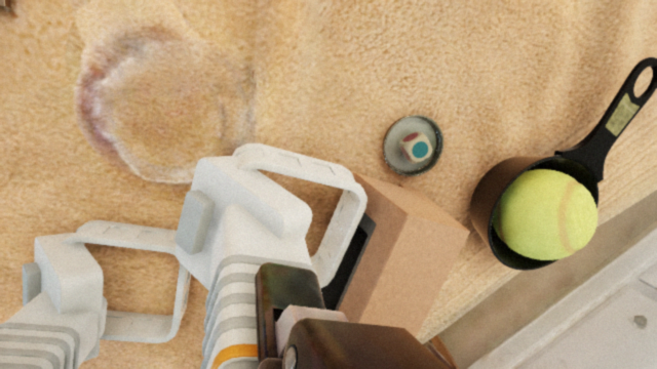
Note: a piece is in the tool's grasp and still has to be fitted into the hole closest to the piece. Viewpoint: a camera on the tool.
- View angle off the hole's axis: 60°
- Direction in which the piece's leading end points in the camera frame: [0.90, 0.22, 0.38]
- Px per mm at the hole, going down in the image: 1.6
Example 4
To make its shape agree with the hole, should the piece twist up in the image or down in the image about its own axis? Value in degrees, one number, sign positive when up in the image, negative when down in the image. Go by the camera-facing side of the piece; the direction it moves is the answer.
7
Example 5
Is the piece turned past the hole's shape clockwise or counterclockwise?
clockwise
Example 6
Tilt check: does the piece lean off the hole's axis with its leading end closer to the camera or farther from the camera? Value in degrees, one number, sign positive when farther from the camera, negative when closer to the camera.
-3
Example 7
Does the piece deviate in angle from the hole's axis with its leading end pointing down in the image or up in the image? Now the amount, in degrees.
2° up
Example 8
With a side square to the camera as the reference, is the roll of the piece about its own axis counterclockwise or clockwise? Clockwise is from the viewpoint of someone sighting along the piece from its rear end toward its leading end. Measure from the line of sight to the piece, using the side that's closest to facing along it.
Clockwise
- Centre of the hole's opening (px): (333, 278)
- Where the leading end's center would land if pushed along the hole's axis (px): (348, 233)
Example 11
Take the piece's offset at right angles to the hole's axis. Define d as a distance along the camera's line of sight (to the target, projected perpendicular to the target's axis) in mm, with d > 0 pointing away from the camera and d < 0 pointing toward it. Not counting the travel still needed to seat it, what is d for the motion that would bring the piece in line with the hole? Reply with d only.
8.4
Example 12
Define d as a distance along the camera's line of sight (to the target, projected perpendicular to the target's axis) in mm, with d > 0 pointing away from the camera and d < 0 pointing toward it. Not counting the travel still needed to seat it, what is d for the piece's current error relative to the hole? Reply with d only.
-8.4
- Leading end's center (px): (342, 232)
